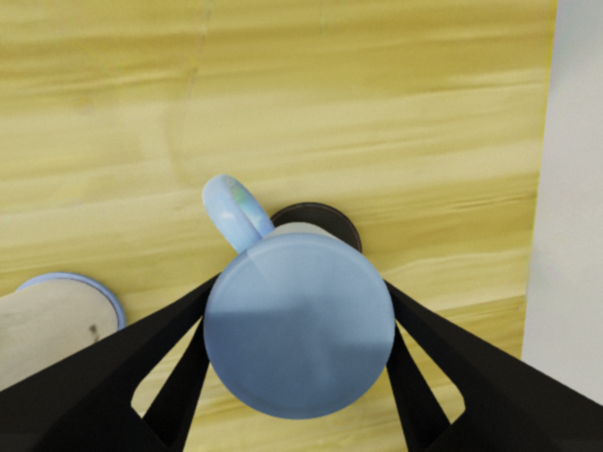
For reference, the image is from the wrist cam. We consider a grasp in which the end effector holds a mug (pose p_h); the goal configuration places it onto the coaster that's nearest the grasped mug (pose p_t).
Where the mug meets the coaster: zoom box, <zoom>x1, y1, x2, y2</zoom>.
<zoom>150, 140, 430, 420</zoom>
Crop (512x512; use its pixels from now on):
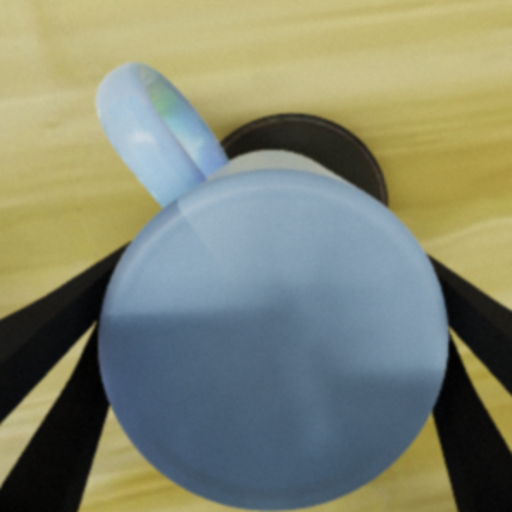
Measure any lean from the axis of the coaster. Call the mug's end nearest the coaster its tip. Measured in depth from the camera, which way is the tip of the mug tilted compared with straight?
Away from the camera
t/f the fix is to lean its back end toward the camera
false
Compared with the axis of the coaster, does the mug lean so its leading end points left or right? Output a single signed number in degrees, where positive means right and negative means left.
1.8
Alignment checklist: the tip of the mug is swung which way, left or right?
right
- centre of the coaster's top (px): (291, 214)
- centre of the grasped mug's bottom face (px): (271, 235)
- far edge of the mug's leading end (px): (294, 315)
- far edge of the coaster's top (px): (316, 302)
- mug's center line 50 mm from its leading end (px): (273, 276)
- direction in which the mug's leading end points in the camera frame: [-0.03, -0.06, 1.00]
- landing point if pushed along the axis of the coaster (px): (267, 216)
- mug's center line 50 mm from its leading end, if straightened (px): (283, 293)
